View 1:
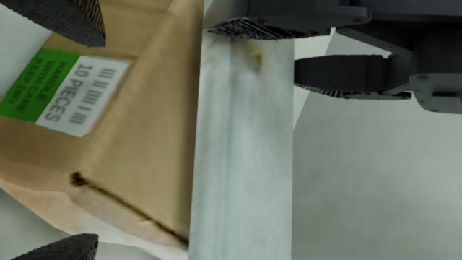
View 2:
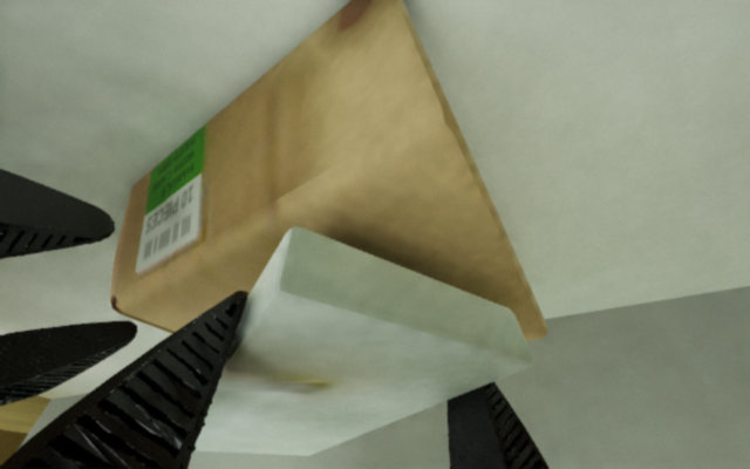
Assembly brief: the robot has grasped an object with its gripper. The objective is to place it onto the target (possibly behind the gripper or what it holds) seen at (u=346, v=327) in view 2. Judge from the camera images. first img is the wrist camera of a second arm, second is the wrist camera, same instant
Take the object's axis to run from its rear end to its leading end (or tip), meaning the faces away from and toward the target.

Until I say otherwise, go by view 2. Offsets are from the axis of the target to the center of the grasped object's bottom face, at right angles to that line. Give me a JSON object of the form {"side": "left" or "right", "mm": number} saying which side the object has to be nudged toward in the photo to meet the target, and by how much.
{"side": "right", "mm": 17.4}
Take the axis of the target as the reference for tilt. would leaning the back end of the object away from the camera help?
yes
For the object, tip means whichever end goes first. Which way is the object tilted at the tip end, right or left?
Left
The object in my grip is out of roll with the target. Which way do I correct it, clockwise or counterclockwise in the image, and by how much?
Clockwise, by 24°.
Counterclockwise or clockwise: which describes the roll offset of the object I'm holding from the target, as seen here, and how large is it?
Counterclockwise, 24°.
